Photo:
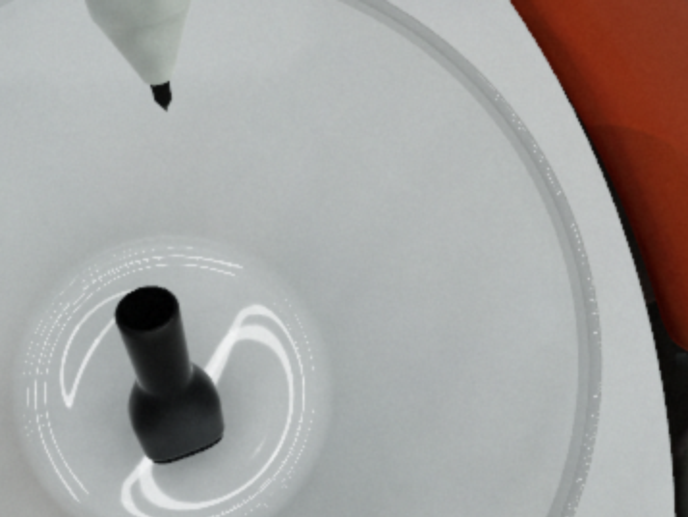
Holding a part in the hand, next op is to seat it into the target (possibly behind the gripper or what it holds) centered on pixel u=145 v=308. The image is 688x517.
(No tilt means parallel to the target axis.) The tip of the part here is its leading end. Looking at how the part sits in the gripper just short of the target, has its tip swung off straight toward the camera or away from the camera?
Its tip has swung 14° away from the camera.
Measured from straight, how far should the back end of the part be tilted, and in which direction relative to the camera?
14°, away from the camera
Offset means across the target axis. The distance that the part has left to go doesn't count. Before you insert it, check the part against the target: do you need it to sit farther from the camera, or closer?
Farther
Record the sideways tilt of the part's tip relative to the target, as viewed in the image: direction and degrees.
Right, 3°
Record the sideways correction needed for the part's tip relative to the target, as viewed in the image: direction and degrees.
Left, 3°
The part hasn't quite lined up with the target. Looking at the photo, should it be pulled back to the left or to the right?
It should be pulled back to the left.
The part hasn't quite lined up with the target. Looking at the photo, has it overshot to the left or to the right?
It has overshot to the right.
